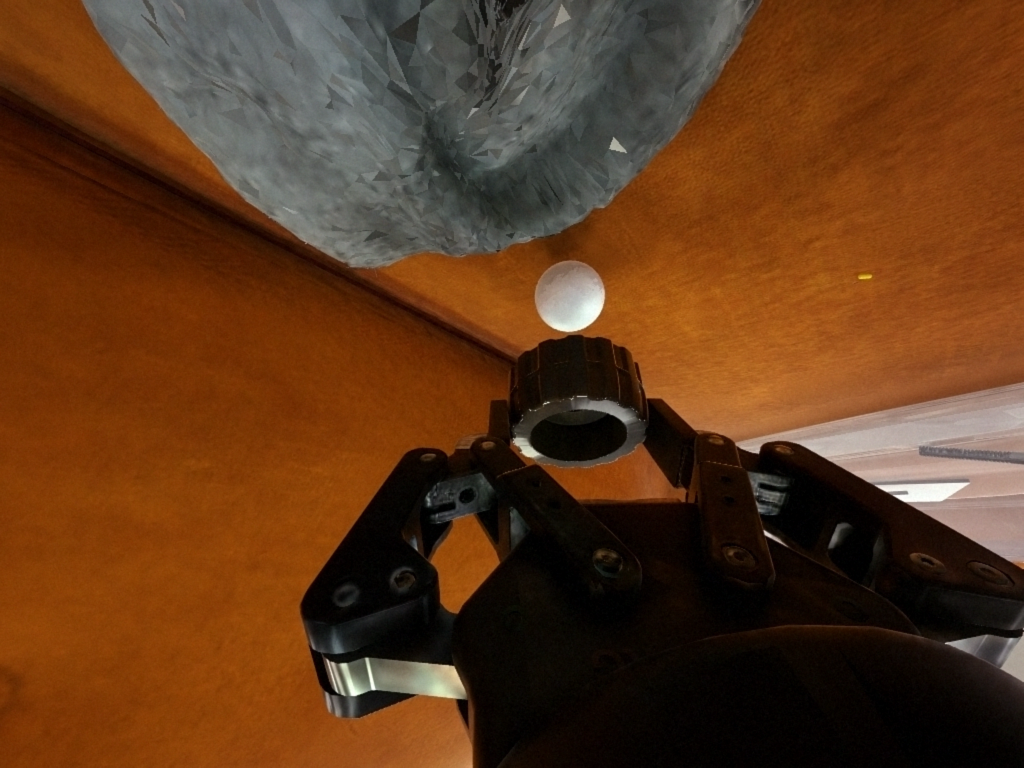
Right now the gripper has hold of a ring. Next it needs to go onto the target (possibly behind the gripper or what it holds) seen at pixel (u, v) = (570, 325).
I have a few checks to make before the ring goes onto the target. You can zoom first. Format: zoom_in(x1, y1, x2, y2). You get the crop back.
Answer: zoom_in(470, 280, 700, 510)
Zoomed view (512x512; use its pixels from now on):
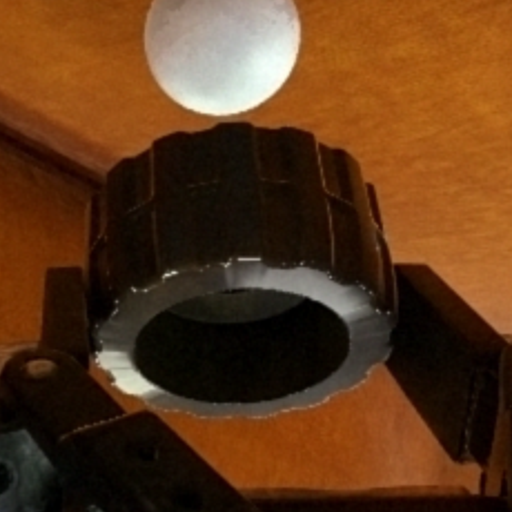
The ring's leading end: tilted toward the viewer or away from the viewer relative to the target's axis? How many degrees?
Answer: 14° away
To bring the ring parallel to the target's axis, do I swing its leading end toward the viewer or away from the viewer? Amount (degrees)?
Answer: 14° toward
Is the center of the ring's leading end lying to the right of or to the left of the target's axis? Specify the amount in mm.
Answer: 0.6 mm left
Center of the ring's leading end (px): (227, 225)
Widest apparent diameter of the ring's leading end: 293 px
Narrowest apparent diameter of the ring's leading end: 188 px
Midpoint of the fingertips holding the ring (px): (223, 302)
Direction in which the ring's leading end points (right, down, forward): [0.03, -0.77, 0.64]
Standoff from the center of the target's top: 33.6 mm
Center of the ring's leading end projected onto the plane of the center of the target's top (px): (221, 94)
